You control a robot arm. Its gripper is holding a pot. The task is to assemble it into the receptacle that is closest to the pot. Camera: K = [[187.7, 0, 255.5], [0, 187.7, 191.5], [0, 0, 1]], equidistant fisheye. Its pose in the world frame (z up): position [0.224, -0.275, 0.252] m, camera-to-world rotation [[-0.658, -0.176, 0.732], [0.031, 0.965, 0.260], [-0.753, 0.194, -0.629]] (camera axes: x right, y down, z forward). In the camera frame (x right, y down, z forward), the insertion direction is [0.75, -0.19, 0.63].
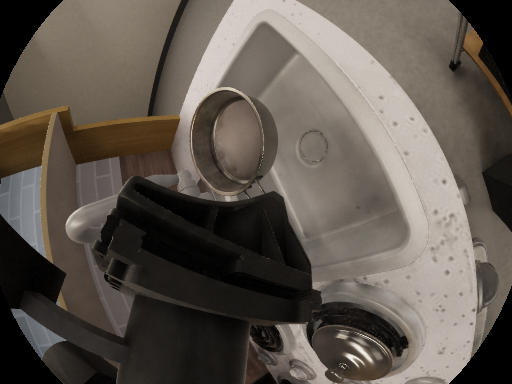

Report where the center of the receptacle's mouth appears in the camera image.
[267, 147]
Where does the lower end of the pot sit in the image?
[241, 140]
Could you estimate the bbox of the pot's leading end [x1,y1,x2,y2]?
[214, 97, 278, 182]
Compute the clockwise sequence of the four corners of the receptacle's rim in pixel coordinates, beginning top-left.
[261, 16], [413, 246], [268, 274], [202, 113]
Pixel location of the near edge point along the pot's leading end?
[278, 138]
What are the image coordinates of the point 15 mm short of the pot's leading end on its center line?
[230, 141]
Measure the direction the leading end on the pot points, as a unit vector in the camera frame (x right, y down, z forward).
[0.62, -0.24, 0.75]
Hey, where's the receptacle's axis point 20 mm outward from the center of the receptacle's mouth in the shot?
[250, 148]
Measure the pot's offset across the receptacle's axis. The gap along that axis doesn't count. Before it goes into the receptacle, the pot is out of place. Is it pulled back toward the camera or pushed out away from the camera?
Pushed out
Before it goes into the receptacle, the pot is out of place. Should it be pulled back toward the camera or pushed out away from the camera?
Pulled back
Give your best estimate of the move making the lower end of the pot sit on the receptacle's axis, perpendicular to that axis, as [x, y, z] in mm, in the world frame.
[-26.4, 7.6, 0.0]
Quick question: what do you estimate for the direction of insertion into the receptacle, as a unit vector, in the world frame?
[0.00, 0.00, -1.00]
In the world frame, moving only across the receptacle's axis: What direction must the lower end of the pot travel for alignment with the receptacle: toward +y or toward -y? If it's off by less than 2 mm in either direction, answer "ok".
+y
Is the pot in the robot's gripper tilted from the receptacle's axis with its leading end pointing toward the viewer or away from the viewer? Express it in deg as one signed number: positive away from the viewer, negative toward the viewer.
+10
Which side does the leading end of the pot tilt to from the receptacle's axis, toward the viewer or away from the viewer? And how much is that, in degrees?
10° away
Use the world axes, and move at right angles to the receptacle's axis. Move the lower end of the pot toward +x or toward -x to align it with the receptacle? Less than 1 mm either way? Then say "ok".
-x
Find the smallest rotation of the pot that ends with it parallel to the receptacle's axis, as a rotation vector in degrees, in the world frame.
[1, 10, 0]
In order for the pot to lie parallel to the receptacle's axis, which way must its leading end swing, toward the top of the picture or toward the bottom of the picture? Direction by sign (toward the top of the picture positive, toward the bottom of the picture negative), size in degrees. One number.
-1
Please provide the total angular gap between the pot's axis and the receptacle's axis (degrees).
11
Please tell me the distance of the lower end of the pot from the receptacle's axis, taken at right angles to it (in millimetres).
28
